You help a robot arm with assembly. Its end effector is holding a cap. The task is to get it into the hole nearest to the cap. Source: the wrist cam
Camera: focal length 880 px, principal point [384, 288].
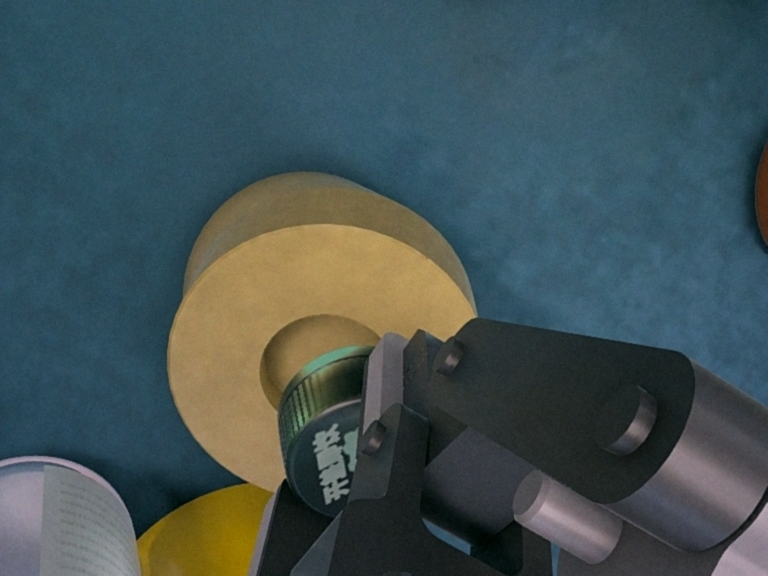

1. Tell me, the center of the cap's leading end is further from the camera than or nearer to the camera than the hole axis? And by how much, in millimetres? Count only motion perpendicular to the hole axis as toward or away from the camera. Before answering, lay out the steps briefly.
Leading end at [353, 409], hole at [327, 374]
Gap along the axis ≈ 34.2 mm
Pushed straight in, it lands at [357, 330]
Its miss has a component of 45.9 px nearer to the camera
Scale that way ≈ 3.68 px/mm
Offset = 45.9 / 3.68 = 12.5 mm
=> nearer, 12.5 mm

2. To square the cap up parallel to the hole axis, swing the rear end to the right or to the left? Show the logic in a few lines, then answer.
Leading end at [353, 409]
10 mm back along its center line: [363, 440]
If it were straight, that would be at [352, 438]
The difference has a component of 11.3 px to the right
At about 5.26 px/mm, that's 11.3 / 5.26 = 2.1 mm
Its rear end leans asin(2.1 / 10) = 12° that way, so its leading end points to the left
=> left

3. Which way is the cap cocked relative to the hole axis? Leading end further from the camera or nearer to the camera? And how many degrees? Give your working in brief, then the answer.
Leading end at [353, 409]
10 mm back along its center line: [363, 440]
If it were straight, that would be at [352, 438]
The difference has a component of 2.7 px further from the camera
At about 4.41 px/mm, that's 2.7 / 4.41 = 0.6 mm
Its rear end leans asin(0.6 / 10) = 3° that way, so its leading end points nearer to the camera
=> nearer, 3°

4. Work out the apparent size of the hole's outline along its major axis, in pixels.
135 px

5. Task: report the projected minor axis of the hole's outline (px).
116 px

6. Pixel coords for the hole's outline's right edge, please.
[394, 379]

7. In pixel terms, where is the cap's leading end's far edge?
[347, 469]

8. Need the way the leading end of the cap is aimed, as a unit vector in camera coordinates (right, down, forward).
[-0.22, -0.48, 0.85]

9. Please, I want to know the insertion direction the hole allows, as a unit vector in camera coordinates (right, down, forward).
[-0.01, -0.42, 0.91]

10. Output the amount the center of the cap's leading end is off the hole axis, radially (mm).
14.0 mm
